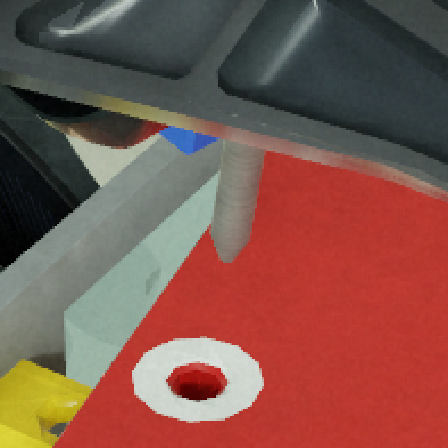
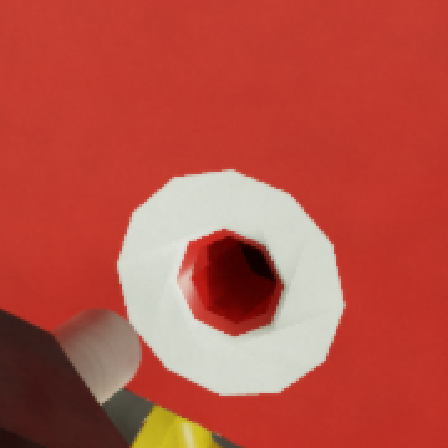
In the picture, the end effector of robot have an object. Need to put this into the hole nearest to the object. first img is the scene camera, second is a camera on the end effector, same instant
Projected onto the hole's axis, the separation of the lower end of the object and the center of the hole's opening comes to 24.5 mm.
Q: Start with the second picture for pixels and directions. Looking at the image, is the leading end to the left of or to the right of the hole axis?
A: Right

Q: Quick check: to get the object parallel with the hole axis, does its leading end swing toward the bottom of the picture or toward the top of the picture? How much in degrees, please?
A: 6 deg up

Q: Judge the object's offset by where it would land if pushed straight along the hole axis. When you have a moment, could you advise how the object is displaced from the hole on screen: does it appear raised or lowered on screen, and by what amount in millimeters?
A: Raised, 4.2 mm

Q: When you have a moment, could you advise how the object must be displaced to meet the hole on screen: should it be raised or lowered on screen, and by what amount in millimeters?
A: Lowered, 4.2 mm

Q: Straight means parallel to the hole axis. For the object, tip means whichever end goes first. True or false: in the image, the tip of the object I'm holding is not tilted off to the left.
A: False

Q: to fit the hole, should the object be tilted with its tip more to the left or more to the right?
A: right
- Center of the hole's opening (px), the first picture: (197, 378)
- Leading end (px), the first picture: (226, 259)
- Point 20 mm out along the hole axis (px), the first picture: (199, 275)
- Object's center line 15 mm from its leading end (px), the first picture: (238, 182)
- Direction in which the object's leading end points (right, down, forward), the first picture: [-0.10, 0.72, 0.68]
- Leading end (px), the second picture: (123, 332)
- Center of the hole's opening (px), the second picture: (226, 285)
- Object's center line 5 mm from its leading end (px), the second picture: (100, 349)
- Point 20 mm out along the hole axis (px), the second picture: (129, 361)
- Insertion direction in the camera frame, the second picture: [0.55, -0.25, 0.80]
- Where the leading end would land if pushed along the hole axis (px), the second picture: (245, 242)
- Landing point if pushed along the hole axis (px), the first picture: (222, 387)
